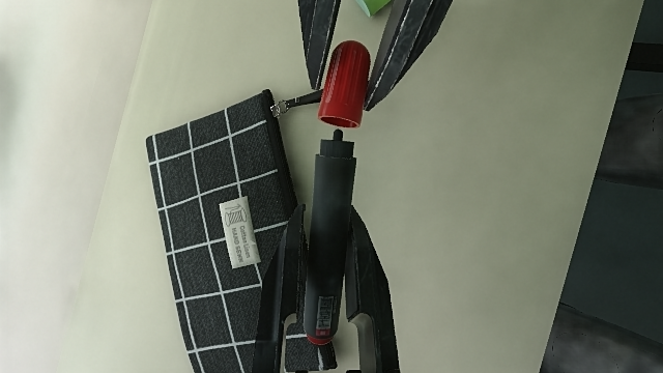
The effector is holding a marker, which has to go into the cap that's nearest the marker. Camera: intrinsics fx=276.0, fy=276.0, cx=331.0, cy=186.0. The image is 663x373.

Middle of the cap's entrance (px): (338, 122)
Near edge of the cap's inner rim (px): (339, 118)
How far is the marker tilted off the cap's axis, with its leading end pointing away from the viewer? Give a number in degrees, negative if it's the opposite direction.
-10
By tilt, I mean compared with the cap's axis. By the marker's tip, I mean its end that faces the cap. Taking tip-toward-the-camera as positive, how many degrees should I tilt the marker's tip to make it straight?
-10 degrees
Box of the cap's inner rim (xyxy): [320, 116, 356, 127]
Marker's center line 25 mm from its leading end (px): (333, 183)
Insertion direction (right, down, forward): [0.19, -0.98, -0.02]
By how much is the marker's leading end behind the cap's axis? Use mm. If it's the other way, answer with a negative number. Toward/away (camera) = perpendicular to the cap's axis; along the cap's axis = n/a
0
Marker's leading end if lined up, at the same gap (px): (337, 128)
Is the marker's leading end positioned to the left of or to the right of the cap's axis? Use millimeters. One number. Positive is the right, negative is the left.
1
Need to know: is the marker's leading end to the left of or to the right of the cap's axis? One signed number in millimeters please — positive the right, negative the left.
1
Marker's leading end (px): (338, 128)
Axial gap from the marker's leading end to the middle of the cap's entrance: 3 mm
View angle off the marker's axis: 89°
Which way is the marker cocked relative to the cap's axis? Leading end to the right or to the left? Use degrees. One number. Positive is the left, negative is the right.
6
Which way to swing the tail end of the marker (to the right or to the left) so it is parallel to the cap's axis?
Left
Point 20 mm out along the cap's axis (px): (330, 166)
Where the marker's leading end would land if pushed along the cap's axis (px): (339, 122)
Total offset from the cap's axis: 1 mm
